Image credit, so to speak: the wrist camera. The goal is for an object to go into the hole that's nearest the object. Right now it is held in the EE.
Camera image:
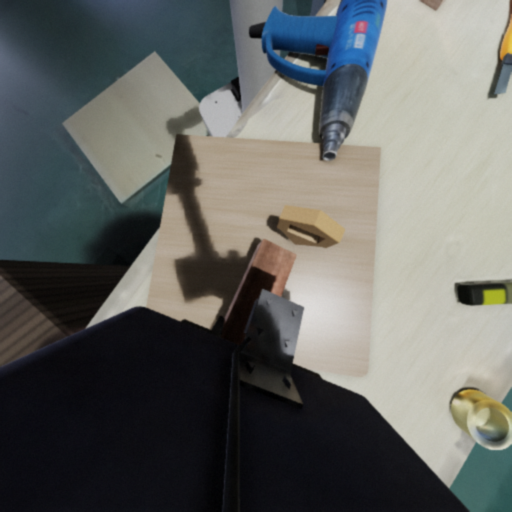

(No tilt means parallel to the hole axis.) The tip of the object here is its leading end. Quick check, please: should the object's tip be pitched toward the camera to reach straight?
Yes

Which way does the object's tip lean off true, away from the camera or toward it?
Away

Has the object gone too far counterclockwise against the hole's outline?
No

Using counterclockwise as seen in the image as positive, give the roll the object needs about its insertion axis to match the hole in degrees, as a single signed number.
12

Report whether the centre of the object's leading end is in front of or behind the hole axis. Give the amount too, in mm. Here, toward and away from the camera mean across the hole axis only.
Unclear from this view: somewhere between 16 mm in front and 0 mm. A closer look or another angle would help.

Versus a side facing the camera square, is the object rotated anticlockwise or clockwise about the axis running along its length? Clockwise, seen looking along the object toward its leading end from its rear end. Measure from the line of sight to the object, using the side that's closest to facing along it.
Clockwise

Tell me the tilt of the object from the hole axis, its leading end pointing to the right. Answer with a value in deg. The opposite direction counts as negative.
-2

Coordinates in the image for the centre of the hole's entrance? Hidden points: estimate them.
(304, 234)

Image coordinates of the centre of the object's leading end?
(276, 249)

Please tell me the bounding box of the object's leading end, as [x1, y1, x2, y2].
[257, 237, 297, 259]

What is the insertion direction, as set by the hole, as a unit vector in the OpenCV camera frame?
[0.41, -0.91, 0.06]

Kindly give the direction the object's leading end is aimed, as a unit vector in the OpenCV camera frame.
[0.40, -0.89, 0.24]

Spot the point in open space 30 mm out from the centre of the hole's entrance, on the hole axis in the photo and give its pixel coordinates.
(294, 258)

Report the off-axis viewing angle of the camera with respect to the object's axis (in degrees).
71 deg

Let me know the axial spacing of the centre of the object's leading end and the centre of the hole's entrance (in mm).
30 mm

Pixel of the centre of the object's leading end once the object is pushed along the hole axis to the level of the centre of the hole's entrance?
(286, 225)
